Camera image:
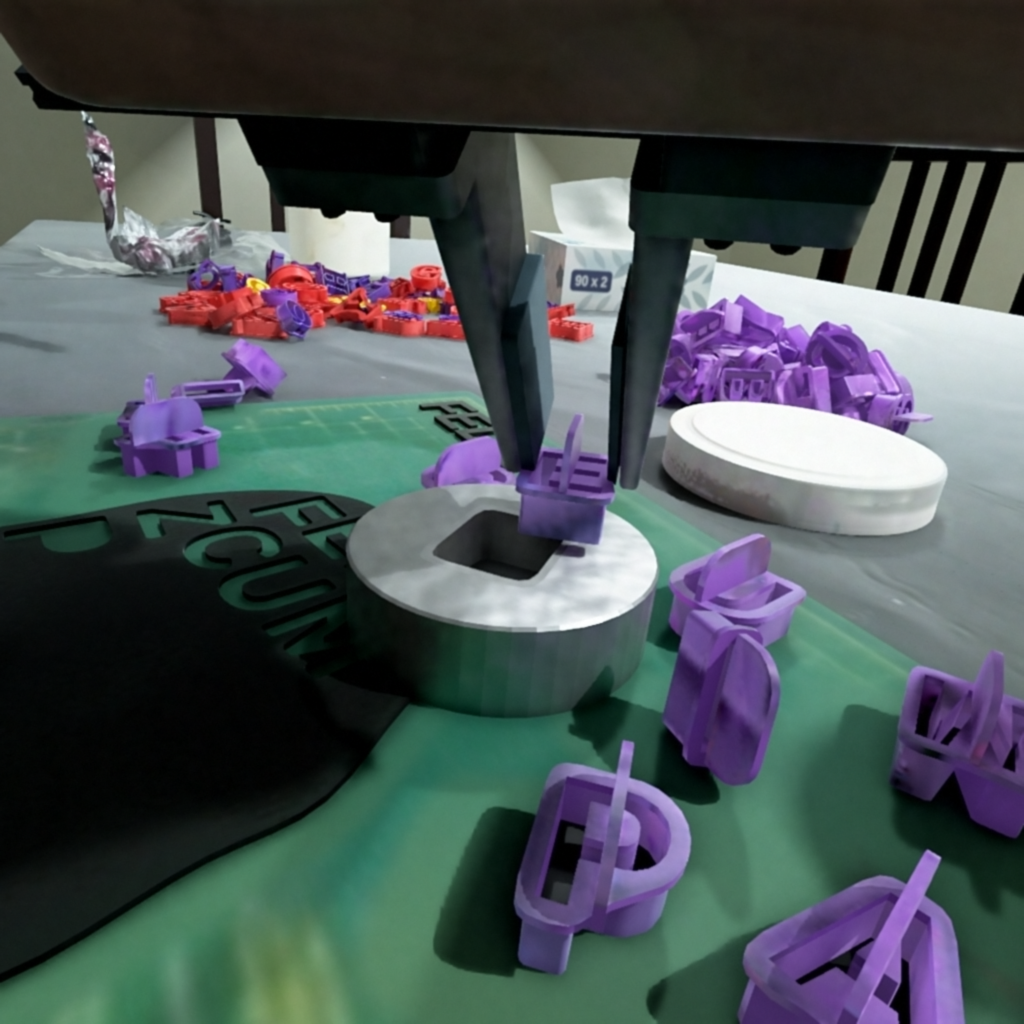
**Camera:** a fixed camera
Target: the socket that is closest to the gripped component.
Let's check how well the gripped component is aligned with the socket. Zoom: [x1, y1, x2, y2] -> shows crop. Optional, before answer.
[340, 220, 810, 690]
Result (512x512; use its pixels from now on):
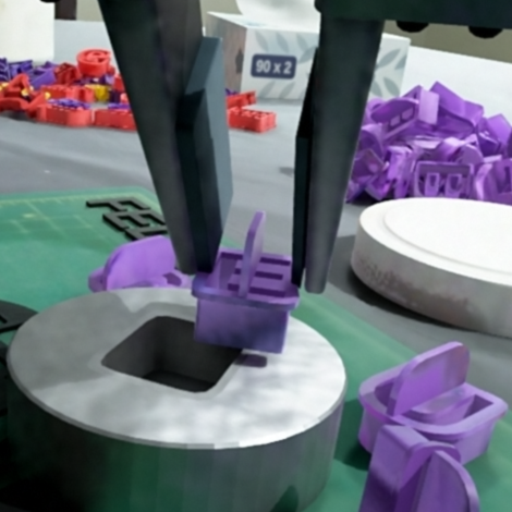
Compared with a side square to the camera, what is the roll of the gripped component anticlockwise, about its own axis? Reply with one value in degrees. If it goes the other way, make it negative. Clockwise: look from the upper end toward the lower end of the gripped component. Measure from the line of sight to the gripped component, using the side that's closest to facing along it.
-5
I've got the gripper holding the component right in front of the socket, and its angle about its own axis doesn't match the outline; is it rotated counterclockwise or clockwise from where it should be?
It's rotated 11° counterclockwise from where it should be.
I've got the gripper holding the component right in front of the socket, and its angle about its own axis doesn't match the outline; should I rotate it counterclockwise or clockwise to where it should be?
Rotate it 11° clockwise.
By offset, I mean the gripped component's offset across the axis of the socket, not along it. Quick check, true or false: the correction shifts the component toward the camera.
True
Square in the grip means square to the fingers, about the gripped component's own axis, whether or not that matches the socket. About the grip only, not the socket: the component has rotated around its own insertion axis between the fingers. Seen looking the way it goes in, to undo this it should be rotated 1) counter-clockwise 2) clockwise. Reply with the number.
2
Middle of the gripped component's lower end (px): (245, 323)
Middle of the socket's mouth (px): (178, 350)
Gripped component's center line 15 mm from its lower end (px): (252, 257)
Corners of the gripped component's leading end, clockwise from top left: (213, 296), (293, 307), (283, 354), (192, 341)
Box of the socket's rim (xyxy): [92, 312, 256, 397]
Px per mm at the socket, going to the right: 4.9
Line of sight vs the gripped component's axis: 65°
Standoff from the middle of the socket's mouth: 3.8 mm
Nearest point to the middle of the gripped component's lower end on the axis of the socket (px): (180, 333)
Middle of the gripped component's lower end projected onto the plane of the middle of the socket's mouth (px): (243, 339)
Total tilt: 1°
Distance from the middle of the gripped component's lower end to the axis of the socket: 15.7 mm
